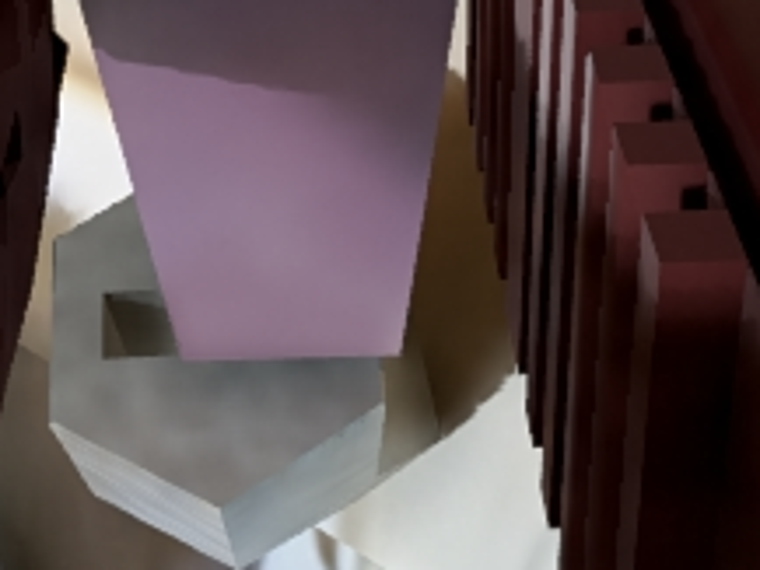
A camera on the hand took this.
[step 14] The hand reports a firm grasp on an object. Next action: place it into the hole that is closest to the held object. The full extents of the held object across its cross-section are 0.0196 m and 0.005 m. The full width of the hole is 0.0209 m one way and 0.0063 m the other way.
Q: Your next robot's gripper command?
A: Shift the object 6.7 mm left and 3.0 mm to the far side. Then guide it straight in.
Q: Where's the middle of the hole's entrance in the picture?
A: [215, 319]
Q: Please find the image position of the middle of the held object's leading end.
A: [290, 331]
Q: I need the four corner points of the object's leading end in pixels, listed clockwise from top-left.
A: [182, 307], [397, 301], [400, 354], [182, 361]
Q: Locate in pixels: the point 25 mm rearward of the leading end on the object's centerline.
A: [285, 246]
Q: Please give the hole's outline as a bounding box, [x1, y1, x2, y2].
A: [102, 280, 330, 359]
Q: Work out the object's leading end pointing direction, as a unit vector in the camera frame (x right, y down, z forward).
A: [-0.02, 0.43, 0.90]
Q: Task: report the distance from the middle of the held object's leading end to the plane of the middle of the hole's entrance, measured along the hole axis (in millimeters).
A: 3.0 mm
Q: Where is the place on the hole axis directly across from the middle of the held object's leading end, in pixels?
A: [213, 310]
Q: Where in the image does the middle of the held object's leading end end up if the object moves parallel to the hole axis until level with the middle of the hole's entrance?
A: [291, 339]
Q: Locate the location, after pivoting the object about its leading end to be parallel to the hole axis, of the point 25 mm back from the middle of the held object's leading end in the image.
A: [285, 243]
